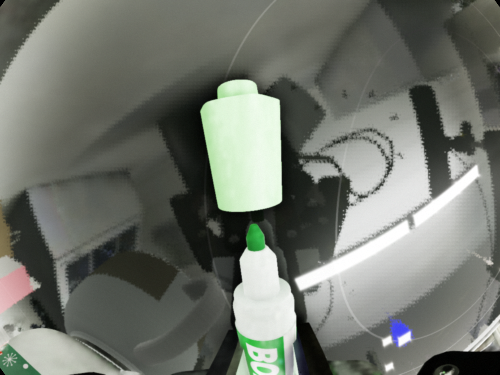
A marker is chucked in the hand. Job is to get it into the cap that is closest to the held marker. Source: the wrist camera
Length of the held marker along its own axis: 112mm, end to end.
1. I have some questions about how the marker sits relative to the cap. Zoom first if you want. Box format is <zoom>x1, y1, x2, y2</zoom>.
<zoom>180, 150, 340, 310</zoom>
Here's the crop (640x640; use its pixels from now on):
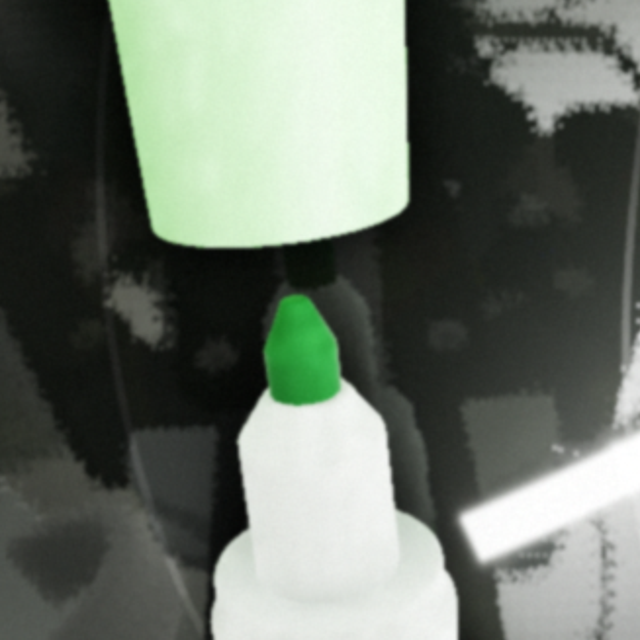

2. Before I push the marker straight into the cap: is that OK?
Yes. It's lined up and straight, so slide it straight in.

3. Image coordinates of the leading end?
(294, 298)

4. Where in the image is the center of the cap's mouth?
(280, 212)

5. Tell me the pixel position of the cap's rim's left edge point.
(164, 224)

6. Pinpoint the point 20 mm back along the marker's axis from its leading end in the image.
(328, 571)

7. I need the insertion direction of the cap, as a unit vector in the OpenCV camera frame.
[-0.11, -0.98, -0.15]

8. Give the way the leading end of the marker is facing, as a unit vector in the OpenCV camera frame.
[-0.12, -0.98, -0.14]

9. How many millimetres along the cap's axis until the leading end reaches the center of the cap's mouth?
4.9 mm

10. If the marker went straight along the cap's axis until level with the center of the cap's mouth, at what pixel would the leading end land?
(284, 217)

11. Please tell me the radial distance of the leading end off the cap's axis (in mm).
1.6 mm
